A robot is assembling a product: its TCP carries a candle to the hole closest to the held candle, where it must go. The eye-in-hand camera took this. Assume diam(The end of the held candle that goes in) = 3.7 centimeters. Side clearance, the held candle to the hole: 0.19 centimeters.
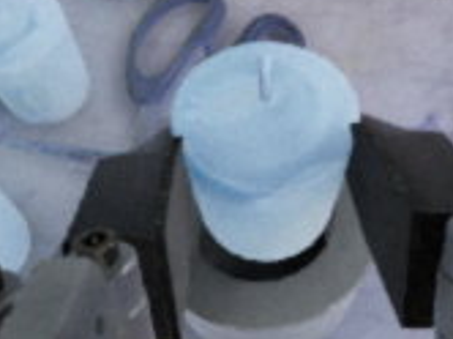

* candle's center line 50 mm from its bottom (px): (264, 79)
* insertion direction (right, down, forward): [0.03, 0.42, 0.91]
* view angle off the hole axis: 21.8 degrees
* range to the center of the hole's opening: 15.4 cm
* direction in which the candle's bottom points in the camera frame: [0.02, 0.50, 0.87]
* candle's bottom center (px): (266, 203)
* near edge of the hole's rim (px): (263, 282)
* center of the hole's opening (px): (259, 206)
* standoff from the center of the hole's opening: 3.6 mm
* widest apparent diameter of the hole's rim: 154 px
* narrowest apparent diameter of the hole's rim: 142 px
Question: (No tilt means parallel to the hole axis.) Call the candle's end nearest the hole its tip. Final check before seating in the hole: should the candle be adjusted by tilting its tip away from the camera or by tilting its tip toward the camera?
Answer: It should be adjusted by tilting its tip 5.3° away from the camera.
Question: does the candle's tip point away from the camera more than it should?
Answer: no
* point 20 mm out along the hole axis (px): (257, 175)
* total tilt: 5.3 degrees
